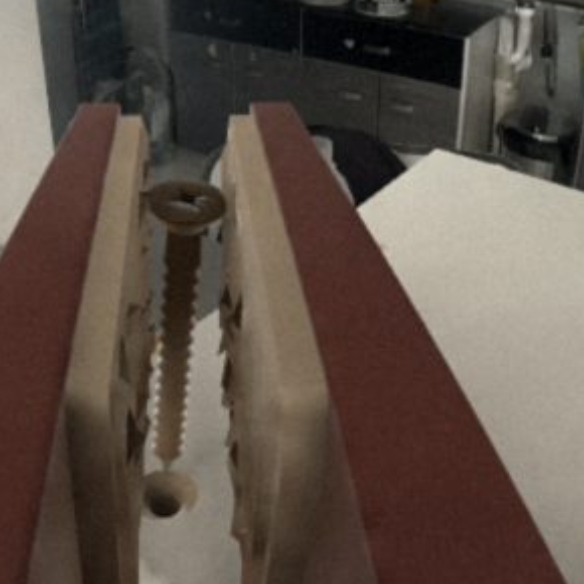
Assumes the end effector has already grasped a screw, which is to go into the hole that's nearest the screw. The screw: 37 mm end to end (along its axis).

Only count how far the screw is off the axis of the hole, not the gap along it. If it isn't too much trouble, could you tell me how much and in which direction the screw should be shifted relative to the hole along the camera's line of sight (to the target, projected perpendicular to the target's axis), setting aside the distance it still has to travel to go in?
1.8 mm toward the camera
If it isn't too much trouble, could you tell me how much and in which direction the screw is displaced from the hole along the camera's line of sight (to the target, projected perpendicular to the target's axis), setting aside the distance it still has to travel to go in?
1.8 mm away from the camera
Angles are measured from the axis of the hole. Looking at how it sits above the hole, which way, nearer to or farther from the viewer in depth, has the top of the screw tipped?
Toward the viewer
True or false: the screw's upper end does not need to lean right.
true
